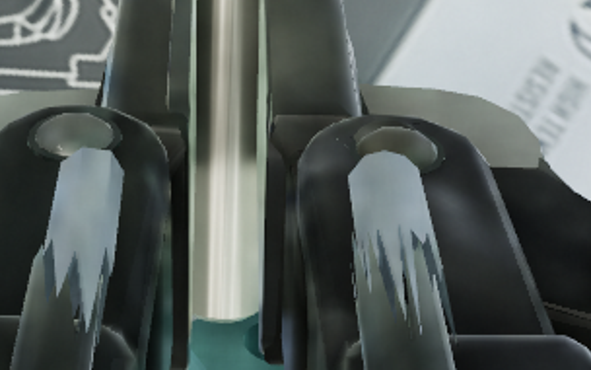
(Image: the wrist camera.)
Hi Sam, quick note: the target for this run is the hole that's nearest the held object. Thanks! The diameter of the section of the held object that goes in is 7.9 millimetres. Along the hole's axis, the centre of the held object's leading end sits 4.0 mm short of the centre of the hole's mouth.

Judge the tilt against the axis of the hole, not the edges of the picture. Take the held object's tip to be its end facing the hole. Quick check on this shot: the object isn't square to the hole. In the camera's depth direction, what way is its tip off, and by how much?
Toward the camera, 6°

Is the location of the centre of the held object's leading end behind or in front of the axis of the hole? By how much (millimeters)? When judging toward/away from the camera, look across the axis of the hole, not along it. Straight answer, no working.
in front, 1.9 mm

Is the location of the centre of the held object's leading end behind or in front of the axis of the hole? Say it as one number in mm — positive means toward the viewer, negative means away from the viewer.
1.9

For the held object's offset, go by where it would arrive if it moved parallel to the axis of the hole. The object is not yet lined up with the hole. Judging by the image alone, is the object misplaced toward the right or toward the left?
Toward the left

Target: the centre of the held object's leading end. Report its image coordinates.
(220, 310)

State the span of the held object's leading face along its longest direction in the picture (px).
83 px

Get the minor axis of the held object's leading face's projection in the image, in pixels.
32 px

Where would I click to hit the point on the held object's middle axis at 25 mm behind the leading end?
(226, 52)

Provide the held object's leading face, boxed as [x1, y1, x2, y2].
[179, 294, 262, 326]

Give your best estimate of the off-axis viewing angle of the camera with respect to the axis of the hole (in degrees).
62°

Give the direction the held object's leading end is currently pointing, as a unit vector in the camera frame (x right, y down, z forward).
[-0.01, 0.99, 0.15]

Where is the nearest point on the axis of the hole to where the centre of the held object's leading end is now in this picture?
(293, 304)

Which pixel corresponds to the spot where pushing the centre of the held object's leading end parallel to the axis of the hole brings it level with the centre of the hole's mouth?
(219, 347)

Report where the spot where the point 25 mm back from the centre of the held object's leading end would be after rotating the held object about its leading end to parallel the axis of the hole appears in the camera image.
(226, 59)
